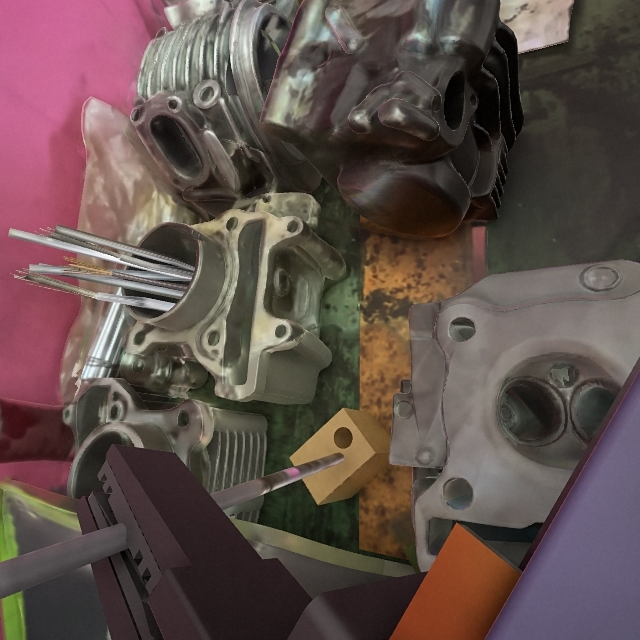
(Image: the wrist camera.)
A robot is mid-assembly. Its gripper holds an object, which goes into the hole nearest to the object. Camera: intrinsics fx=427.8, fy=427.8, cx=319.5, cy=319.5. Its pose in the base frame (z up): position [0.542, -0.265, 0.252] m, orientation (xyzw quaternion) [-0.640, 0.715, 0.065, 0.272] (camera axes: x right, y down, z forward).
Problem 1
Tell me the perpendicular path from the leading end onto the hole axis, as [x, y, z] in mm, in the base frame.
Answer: [9.7, 4.0, 0.0]
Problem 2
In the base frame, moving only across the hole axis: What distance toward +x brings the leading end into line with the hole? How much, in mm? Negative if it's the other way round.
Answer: 9.7
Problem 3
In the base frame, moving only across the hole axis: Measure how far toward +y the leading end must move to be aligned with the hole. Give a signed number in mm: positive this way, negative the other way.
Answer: 4.0
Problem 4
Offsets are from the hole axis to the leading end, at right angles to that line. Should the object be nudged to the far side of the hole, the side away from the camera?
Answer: Yes
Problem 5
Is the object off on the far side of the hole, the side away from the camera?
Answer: No
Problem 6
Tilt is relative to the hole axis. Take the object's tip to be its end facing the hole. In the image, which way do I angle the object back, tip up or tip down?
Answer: Tip down
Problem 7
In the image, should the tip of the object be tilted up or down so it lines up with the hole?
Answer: down
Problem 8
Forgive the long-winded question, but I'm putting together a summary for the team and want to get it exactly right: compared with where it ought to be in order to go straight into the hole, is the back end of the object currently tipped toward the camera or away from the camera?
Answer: Toward
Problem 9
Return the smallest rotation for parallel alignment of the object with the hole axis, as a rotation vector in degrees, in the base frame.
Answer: [-8, 5, 0]
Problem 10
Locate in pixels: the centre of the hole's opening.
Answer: (343, 437)
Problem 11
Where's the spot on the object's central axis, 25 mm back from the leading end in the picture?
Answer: (322, 463)
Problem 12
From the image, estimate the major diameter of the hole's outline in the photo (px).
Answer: 22 px
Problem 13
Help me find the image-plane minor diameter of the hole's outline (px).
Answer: 19 px
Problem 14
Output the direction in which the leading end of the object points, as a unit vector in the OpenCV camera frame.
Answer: [0.34, 0.19, 0.92]
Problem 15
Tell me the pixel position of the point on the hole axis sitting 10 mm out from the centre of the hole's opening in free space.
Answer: (334, 437)
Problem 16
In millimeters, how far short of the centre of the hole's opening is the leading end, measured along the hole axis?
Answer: 12.9 mm
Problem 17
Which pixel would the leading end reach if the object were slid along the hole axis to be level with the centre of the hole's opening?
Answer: (350, 457)
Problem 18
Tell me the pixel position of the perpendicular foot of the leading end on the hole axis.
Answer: (331, 437)
